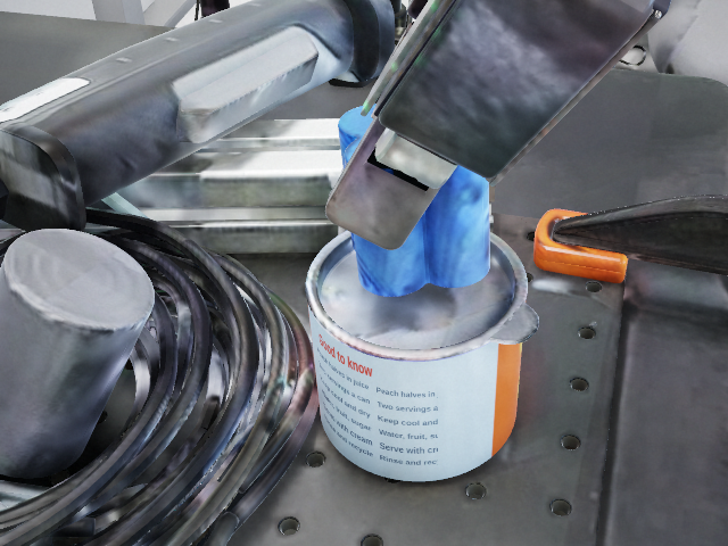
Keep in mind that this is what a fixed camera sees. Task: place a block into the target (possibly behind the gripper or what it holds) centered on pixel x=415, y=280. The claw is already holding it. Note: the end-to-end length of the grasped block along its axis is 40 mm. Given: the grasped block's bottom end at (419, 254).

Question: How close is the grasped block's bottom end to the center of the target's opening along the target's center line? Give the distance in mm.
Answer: 9.5 mm

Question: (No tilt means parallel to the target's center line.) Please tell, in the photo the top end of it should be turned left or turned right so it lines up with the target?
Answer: right

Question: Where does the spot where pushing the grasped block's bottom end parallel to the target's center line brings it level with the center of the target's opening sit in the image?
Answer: (419, 279)

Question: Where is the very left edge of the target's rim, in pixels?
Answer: (317, 279)

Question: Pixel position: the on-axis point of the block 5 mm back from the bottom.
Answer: (418, 239)

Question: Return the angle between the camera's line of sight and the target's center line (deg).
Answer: 50°

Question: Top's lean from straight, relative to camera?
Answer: 3° away from the camera.

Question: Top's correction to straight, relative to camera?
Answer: 3° toward the camera.

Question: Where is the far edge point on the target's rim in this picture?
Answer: (416, 220)

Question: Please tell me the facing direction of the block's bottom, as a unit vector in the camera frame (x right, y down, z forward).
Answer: [0.09, 0.80, 0.59]

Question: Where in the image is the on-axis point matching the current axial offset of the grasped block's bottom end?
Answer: (415, 254)
